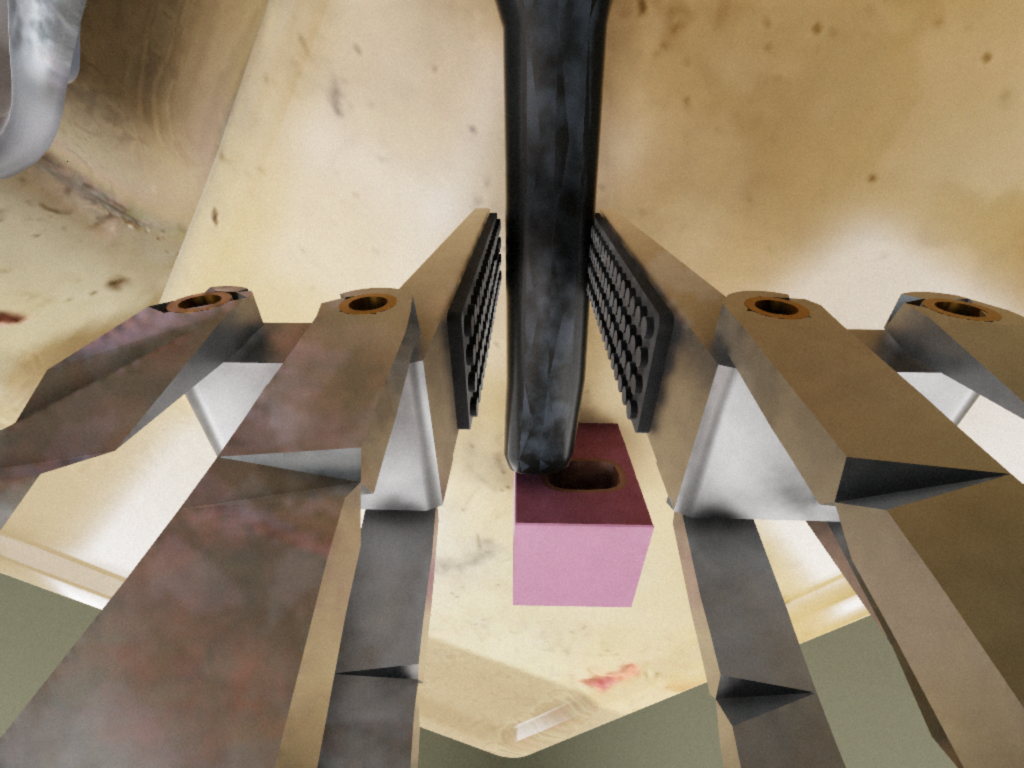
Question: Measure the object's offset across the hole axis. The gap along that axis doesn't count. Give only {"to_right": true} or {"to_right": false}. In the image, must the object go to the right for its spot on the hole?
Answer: {"to_right": true}

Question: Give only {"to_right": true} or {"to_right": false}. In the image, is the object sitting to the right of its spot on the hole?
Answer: {"to_right": false}

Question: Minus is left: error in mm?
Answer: -17.4 mm
